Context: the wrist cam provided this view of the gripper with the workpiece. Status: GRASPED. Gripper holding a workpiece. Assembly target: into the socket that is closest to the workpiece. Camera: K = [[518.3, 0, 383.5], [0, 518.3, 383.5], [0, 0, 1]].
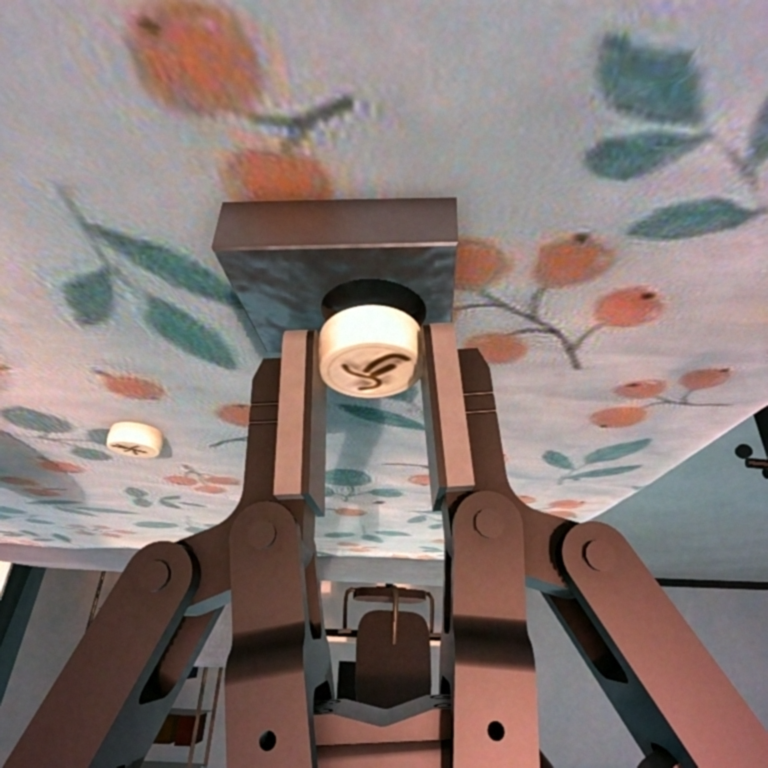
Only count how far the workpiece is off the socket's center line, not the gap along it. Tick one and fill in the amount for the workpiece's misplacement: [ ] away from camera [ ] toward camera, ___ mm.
Toward camera, 7.3 mm

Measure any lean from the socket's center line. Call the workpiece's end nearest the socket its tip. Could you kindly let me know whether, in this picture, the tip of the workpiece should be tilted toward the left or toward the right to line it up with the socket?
The tip should be tilted toward the right.

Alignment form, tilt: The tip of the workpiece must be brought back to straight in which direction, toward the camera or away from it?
The tip must be brought back 5° toward the camera.

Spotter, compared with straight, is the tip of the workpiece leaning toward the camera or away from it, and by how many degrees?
Away from the camera, 5°
